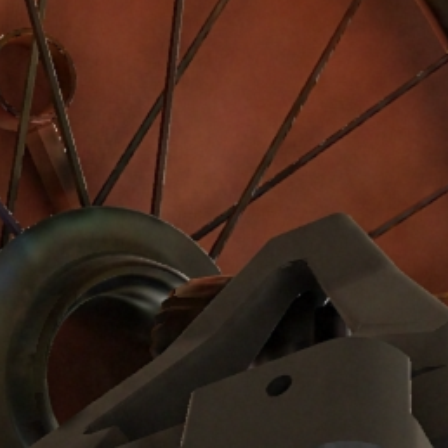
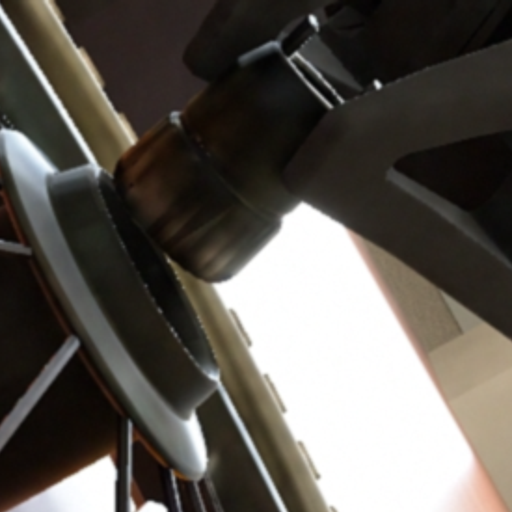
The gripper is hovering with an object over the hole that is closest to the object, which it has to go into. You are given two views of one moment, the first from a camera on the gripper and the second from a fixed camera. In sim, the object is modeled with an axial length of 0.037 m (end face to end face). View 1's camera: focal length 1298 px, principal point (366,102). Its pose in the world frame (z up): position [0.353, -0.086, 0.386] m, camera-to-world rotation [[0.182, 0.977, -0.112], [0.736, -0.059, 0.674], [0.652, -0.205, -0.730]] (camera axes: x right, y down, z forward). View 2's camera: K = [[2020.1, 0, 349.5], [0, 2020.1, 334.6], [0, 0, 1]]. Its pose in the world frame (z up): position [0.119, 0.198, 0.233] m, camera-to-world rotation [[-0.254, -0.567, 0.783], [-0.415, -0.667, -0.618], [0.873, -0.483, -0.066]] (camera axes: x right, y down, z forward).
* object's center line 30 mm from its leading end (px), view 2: (312,88)
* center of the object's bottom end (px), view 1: (191,350)
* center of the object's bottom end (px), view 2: (164,230)
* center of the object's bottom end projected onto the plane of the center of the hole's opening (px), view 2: (135,246)
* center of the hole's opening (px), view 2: (157,274)
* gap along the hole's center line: 4.8 mm
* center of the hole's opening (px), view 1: (140,372)
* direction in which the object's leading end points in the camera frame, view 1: [-0.83, 0.19, 0.52]
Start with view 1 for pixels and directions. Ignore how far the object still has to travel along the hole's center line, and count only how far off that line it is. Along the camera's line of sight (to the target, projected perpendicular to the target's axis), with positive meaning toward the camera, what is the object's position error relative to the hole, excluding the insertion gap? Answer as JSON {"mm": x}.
{"mm": -7.3}
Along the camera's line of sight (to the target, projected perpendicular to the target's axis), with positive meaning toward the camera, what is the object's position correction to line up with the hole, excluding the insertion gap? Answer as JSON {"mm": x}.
{"mm": 7.3}
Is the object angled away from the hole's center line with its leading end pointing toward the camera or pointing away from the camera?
toward
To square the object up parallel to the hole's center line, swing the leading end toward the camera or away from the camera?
away
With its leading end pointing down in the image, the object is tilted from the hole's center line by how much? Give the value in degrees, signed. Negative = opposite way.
0
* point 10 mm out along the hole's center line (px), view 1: (173,369)
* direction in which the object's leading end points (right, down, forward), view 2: [-0.72, 0.66, 0.21]
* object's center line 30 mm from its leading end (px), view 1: (337,333)
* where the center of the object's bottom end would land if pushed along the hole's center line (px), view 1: (176,352)
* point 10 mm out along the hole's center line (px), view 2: (216,241)
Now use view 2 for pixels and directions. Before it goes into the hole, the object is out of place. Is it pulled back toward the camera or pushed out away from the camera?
Pulled back
